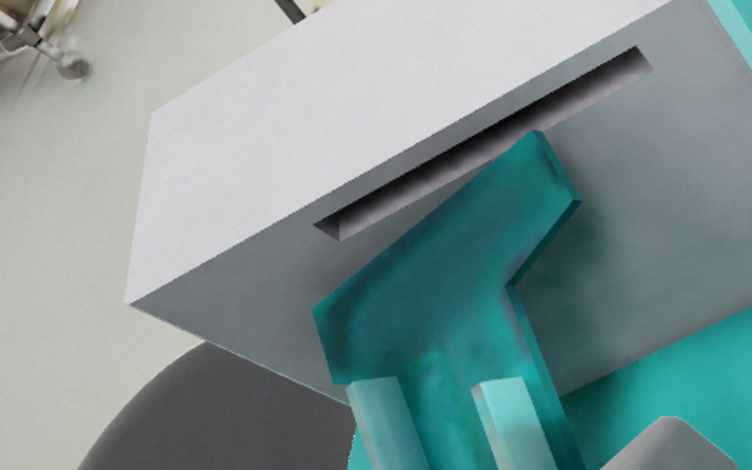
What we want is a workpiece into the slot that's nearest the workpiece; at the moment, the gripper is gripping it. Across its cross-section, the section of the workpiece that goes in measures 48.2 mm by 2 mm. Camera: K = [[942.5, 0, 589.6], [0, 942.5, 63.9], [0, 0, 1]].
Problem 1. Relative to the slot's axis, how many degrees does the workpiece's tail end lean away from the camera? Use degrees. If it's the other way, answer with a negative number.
12
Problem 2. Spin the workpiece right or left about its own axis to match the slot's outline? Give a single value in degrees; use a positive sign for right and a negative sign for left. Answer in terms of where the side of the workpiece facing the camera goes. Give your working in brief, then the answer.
Across its leading end, its midline runs from [317, 309] to [533, 122]
Matched to the slot, that would run from [285, 307] to [558, 131]
So it's rolled about 15° left
So: 15
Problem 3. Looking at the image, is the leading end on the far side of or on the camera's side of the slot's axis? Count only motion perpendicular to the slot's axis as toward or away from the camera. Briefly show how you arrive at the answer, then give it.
Leading end at [417, 222], slot at [479, 149]
Gap along the axis ≈ 3.6 mm
Pushed straight in, it lands at [415, 201]
Its miss has a component of 41.7 px away from the camera
Scale that way ≈ 4.6 px/mm
Offset = 41.7 / 4.6 = 9.1 mm
So: far side
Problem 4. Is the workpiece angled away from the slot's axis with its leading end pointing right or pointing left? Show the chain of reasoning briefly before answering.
Leading end at [417, 222]
30 mm back along its center line: [498, 431]
If it were straight, that would be at [440, 430]
The difference has a component of 56.1 px right
At about 8.54 px/mm, that's 56.1 / 8.54 = 6.6 mm
Its tail end leans asin(6.6 / 30) = 13° that way, so its leading end points left
So: left
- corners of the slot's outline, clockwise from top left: [312, 224], [635, 45], [655, 70], [339, 242]
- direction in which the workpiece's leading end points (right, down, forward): [-0.42, -0.77, 0.48]
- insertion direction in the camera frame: [-0.21, -0.69, 0.69]
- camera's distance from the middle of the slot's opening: 12.9 cm
